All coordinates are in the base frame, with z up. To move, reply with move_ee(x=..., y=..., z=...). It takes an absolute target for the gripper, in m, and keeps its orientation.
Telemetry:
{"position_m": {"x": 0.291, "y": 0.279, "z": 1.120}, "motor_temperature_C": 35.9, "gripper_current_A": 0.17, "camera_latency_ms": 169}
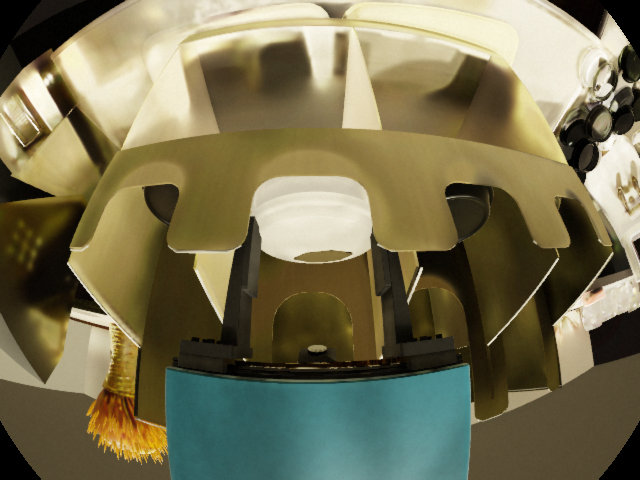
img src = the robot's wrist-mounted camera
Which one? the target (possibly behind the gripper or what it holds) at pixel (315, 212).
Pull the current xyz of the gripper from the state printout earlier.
{"x": 0.291, "y": 0.279, "z": 1.120}

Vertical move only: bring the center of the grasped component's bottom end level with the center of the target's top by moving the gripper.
move_ee(x=0.291, y=0.279, z=1.108)
